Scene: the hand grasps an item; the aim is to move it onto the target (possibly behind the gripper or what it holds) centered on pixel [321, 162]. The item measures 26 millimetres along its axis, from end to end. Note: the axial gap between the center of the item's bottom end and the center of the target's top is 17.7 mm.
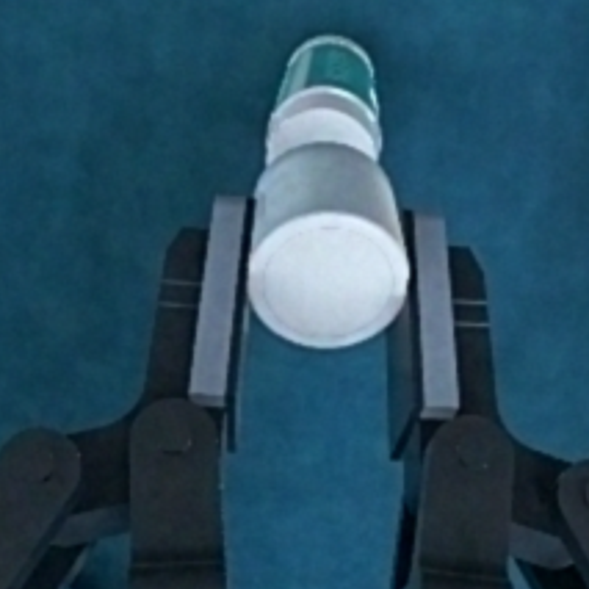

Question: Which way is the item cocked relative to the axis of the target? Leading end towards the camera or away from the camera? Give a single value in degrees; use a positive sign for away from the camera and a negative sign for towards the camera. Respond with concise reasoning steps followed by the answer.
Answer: If it were straight, the item would be seen about 20° from end-on
It's seen about 28° from end-on
Its back end leans 28 - 20 = 8° away from the camera, so its leading end points towards the camera
Final answer: -8
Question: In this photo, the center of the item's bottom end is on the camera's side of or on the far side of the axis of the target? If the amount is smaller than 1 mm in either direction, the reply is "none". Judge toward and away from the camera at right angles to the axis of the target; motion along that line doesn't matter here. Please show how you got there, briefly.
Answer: Leading end at x=323, y=205, target at x=321, y=162
Gap along the axis ≈ 17.7 mm
Pushed straight on, it lands at x=326, y=174
Its miss has a component of 11.4 px away from the camera
Scale that way ≈ 4.8 px/mm
Offset = 11.4 / 4.8 = 2.4 mm
Final answer: far side
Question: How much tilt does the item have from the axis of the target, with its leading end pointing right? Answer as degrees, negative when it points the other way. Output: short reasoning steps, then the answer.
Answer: Leading end at x=323, y=205
20 mm back along its center line: x=327, y=264
If it were straight, that would be at x=319, y=248
The difference has a component of 9.5 px right
At about 6.33 px/mm, that's 9.5 / 6.33 = 1.5 mm
Its back end leans asin(1.5 / 20) = 4° that way, so its leading end points left
Final answer: -4
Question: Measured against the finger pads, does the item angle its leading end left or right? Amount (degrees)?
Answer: left, 1°
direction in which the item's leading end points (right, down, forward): [-0.04, -0.53, 0.84]
